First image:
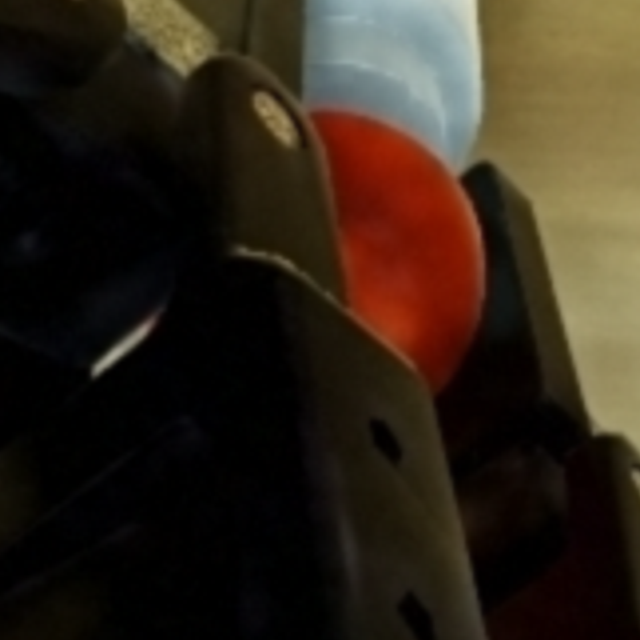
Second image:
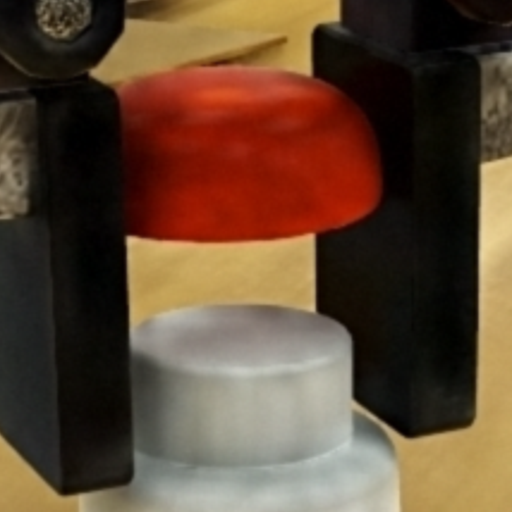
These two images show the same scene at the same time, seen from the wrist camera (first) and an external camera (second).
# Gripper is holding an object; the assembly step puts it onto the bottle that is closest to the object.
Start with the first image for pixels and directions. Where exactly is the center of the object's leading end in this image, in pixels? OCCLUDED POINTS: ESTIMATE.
(312, 256)
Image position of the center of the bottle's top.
(333, 165)
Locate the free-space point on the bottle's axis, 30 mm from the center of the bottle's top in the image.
(326, 375)
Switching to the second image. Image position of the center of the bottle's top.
(237, 333)
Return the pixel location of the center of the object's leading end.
(225, 202)
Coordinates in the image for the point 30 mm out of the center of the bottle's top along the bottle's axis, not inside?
(233, 22)
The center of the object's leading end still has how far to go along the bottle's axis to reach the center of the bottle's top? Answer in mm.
12.5 mm
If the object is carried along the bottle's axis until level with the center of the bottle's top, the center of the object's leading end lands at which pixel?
(226, 327)
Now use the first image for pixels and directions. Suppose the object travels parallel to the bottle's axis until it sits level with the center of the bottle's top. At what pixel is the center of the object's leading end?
(316, 179)
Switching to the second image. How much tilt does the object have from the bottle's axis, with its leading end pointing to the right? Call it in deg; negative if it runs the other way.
+1
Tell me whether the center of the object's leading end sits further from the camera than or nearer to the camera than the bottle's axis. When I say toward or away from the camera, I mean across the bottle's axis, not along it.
further
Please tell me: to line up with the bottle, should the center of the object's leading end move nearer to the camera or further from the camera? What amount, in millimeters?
2.0 mm nearer
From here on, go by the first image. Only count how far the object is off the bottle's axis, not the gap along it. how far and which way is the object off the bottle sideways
1.6 mm left
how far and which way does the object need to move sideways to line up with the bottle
1.6 mm right
